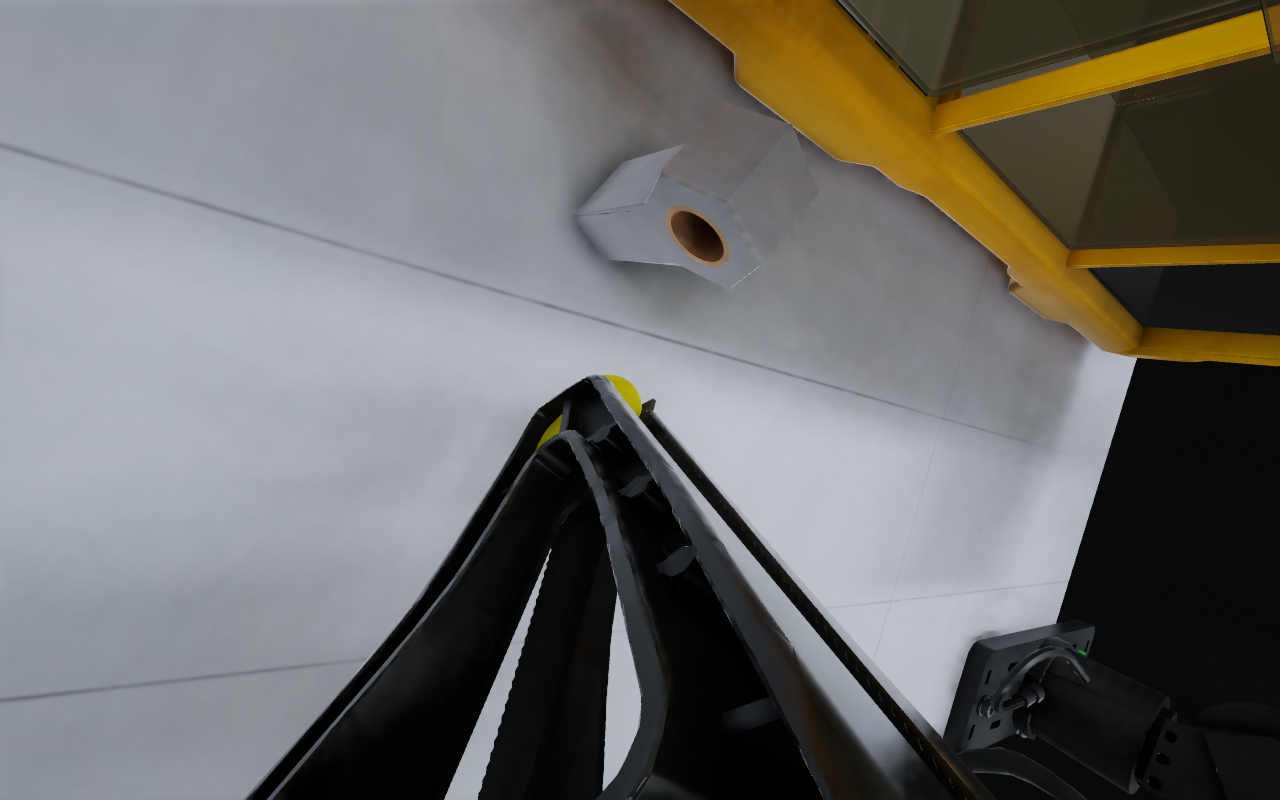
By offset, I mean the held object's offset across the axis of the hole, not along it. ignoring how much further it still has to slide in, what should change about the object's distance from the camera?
make it farther
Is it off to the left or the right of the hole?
right
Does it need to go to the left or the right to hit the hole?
left
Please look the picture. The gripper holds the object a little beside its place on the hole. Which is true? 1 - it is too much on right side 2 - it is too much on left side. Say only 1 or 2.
1
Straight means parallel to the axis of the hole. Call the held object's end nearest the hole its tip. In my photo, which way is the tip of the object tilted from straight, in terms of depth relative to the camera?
Toward the camera
